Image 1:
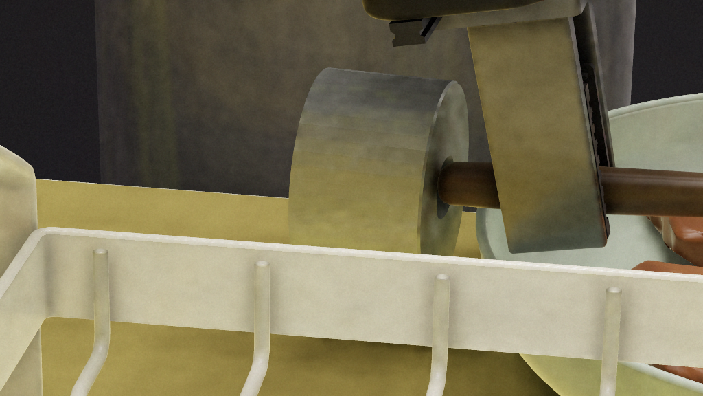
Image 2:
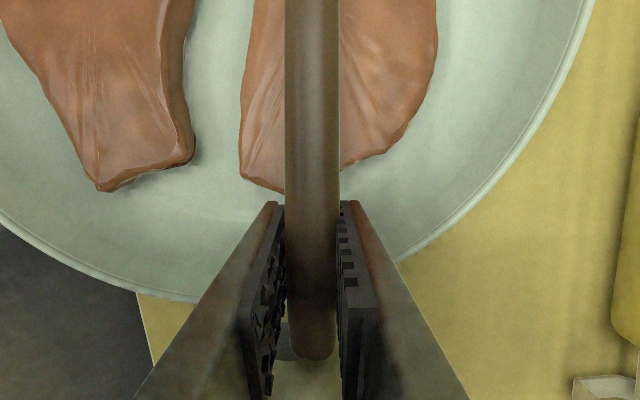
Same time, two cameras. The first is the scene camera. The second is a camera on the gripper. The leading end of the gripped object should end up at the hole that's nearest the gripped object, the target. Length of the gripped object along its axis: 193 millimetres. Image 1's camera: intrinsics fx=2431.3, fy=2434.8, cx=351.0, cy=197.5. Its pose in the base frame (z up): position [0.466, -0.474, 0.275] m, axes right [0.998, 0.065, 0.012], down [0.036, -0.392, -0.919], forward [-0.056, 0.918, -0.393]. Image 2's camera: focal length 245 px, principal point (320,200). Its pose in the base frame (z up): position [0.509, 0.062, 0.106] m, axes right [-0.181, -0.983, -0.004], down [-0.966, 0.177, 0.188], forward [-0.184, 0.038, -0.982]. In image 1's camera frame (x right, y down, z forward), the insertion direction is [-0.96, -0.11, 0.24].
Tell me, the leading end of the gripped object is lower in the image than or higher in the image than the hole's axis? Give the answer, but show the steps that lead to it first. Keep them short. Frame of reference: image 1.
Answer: Leading end at (440,183), hole at (445,187)
Gap along the axis ≈ 0.5 mm
Pushed straight in, it lands at (438,183)
Its miss has a component of 3.6 px up in the image
Scale that way ≈ 4.06 px/mm
Offset = 3.6 / 4.06 = 0.9 mm
So: Higher
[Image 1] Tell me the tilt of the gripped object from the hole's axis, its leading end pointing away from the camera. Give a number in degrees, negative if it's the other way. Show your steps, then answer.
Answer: Leading end at (440,183)
50 mm back along its center line: (643,190)
If it were straight, that would be at (643,206)
The difference has a component of 0.4 px towards the camera
At about 0.51 px/mm, that's 0.4 / 0.51 = 0.8 mm
Its rear end leans asin(0.8 / 50) = 1° that way, so its leading end points away from the camera
So: 1
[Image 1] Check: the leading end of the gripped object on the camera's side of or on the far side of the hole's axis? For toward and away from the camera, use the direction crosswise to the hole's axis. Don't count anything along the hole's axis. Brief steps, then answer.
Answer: Image 1: leading end at (440,183), hole at (445,187)
Image 2: leading end at (312,350), hole at (286,339)
Let g be the gap along the axis, d the offset away from image 1's camera, and s the offset downward in image 1
s ≈ -0.9 mm
In image 1 it looks -1.4 mm out along the axis: 0.98 g + 0.2 d = -1.4
In image 2 it looks 7.6 mm across the axis (right is positive): -0.85 d + 0.52 s = 7.6
Solving: g = 0.5 mm, d = -9.5 mm
So: Camera's side
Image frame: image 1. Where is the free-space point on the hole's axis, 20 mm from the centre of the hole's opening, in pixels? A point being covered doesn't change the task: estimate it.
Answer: (524,196)
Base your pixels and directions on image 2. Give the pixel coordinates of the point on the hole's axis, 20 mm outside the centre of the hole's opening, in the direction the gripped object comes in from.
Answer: (285,279)
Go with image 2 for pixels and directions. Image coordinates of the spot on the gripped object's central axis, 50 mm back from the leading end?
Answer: (312,179)
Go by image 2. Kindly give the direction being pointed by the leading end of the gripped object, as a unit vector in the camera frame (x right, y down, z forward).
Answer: [0.00, 0.96, 0.26]
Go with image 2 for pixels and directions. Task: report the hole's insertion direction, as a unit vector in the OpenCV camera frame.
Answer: [-0.02, 0.98, 0.19]
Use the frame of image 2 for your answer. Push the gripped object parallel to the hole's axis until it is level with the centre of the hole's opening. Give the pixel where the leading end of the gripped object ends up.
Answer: (312,352)
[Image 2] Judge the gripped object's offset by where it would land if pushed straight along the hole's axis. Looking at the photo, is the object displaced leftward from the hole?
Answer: No
